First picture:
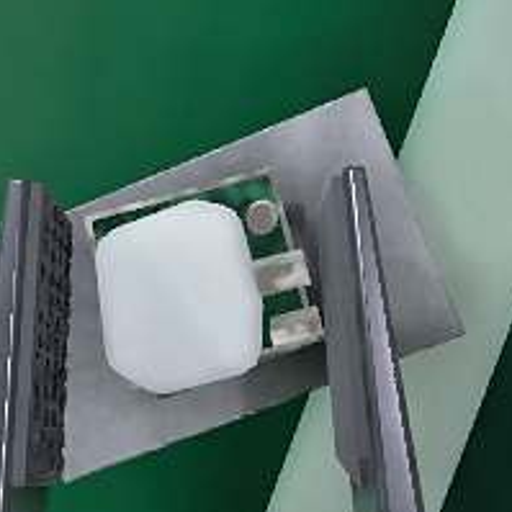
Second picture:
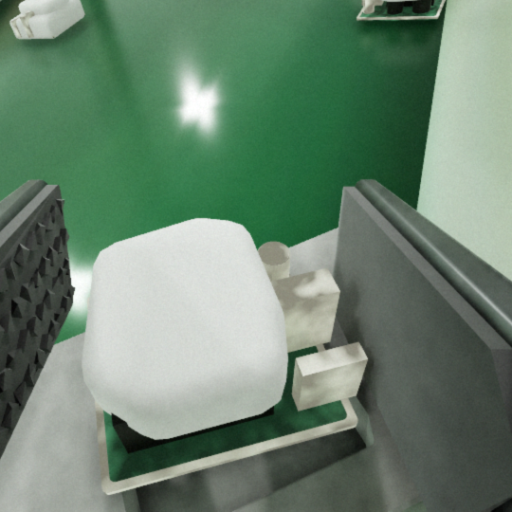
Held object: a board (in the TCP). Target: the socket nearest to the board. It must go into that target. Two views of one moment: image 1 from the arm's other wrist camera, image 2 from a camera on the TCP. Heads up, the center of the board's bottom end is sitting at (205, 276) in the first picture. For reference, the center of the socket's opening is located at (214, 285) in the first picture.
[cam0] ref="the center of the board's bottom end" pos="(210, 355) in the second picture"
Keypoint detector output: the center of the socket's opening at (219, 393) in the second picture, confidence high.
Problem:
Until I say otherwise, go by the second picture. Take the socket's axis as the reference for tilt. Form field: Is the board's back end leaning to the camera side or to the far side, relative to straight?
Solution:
The back end leans 4.8° to the camera side.
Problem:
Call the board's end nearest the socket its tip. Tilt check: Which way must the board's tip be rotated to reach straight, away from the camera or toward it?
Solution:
The tip must be rotated 4.8° toward the camera.
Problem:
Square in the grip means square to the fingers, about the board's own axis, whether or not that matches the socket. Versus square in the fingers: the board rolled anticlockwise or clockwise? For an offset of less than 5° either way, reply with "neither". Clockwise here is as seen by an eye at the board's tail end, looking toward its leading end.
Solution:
Anticlockwise
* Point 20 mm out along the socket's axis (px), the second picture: (198, 333)
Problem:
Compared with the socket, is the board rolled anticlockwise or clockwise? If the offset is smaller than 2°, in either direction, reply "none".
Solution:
Clockwise
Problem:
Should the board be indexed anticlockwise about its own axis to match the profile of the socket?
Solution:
Yes
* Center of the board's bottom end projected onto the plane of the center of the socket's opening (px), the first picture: (213, 272)
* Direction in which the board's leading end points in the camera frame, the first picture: [0.00, -0.05, 1.00]
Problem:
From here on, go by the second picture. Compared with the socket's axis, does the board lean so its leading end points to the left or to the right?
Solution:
Left
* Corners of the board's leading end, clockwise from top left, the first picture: (85, 216), (279, 164), (324, 337), (132, 387)
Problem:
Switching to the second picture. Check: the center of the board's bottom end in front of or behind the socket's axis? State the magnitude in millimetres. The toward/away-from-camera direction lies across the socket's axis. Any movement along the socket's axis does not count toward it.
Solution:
2.9 mm behind
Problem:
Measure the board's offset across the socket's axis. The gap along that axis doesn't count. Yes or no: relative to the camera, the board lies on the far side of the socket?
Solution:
Yes
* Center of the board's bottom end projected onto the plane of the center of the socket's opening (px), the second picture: (218, 379)
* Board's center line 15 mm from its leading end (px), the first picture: (197, 290)
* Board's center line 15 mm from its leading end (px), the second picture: (203, 308)
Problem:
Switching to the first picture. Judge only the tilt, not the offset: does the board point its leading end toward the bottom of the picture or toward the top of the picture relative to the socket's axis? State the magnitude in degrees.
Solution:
3.0° up
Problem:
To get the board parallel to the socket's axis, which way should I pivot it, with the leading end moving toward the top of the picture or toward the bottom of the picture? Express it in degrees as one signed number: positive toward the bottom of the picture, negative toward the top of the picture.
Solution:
3.0
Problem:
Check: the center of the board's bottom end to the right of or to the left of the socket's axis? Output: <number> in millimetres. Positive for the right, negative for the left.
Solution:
-0.2
